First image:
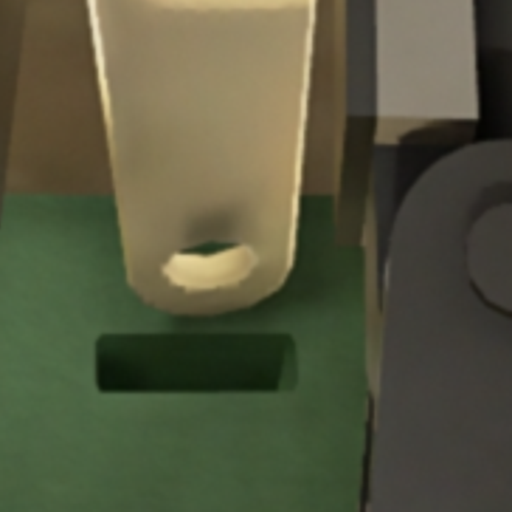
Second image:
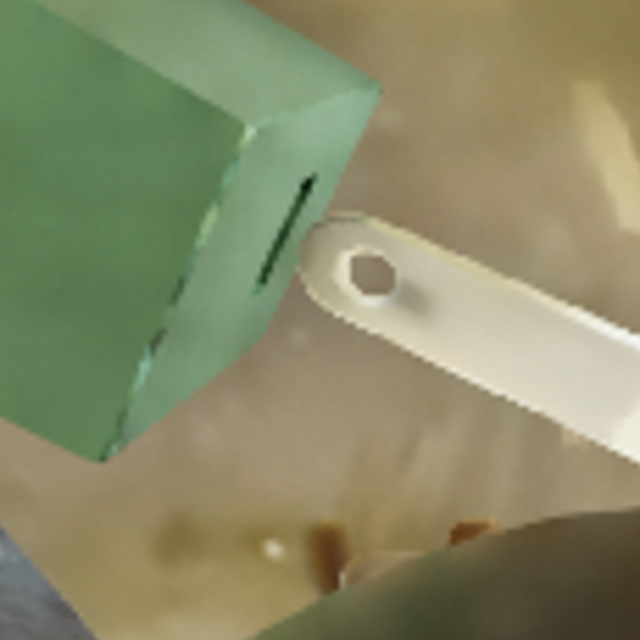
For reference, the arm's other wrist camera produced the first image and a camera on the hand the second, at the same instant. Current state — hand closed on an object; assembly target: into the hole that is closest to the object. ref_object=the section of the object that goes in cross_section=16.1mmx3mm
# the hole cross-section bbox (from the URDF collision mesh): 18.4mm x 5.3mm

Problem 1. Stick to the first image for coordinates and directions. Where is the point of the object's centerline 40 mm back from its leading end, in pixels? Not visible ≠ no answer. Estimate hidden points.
[204, 61]
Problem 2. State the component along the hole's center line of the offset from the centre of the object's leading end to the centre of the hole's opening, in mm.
1.3 mm
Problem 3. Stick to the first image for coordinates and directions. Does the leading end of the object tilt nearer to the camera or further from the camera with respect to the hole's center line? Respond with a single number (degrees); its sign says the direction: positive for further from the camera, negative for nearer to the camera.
0
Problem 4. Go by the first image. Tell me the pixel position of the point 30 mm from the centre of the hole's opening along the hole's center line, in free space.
[218, 197]
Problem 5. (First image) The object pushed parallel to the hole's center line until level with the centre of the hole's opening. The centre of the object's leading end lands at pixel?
[209, 308]
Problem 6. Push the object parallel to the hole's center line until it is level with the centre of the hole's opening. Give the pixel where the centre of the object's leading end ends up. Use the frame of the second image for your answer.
[292, 236]
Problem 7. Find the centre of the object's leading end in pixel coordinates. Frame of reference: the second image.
[301, 241]
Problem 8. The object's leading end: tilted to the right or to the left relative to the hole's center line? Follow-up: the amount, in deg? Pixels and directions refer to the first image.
Right, 4°
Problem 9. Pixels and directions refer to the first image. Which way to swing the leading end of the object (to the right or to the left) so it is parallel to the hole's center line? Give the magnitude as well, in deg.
Left, 4°
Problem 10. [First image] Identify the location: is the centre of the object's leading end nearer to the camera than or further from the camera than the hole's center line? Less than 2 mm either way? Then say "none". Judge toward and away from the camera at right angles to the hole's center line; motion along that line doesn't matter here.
Further
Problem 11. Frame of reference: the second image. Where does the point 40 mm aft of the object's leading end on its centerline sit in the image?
[572, 368]
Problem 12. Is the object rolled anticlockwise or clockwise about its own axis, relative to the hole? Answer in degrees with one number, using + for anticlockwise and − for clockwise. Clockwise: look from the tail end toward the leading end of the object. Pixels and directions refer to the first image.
4
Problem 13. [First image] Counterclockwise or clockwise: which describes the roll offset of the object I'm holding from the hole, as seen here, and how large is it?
Counterclockwise, 4°.
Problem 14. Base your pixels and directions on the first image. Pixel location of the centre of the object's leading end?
[210, 302]
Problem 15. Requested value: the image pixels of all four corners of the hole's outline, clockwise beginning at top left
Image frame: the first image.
[95, 333], [295, 332], [299, 391], [94, 392]
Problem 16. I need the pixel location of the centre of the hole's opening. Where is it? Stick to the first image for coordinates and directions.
[196, 362]
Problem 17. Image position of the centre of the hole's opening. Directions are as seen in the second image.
[282, 236]
